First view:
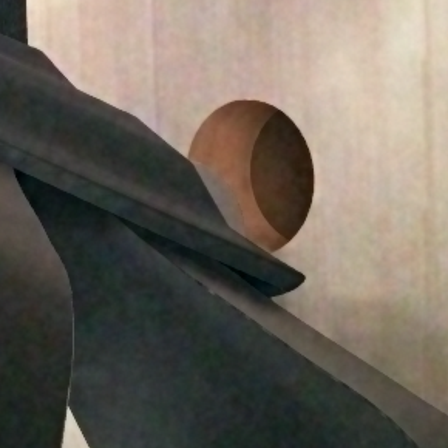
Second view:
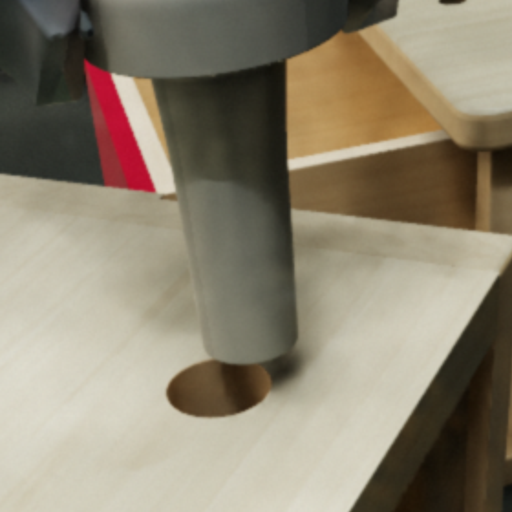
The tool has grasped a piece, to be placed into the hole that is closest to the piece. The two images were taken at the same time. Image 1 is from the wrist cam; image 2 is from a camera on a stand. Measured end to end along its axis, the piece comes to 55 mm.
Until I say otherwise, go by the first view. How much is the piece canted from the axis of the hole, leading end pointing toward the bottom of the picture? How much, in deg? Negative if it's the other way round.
-1
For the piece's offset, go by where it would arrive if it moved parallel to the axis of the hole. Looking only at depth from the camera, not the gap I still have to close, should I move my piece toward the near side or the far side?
Toward the near side.
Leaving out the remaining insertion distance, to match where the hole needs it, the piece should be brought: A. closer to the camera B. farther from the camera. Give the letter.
A
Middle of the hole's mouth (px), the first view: (247, 177)
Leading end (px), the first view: (187, 230)
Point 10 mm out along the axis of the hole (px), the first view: (188, 182)
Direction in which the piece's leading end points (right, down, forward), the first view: [0.61, -0.03, 0.79]
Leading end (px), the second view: (250, 340)
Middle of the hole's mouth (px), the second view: (218, 386)
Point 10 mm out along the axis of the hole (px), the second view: (211, 329)
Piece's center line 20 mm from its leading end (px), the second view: (235, 215)
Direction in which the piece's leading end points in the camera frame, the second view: [0.13, 0.75, 0.64]
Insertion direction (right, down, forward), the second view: [0.11, 0.74, 0.66]
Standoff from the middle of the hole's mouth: 5.8 mm
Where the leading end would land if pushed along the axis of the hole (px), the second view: (253, 373)
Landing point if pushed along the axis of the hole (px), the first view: (220, 226)
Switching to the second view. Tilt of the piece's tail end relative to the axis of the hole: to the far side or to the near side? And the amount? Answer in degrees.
1 deg to the far side
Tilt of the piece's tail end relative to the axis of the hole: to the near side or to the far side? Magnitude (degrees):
1 deg to the far side
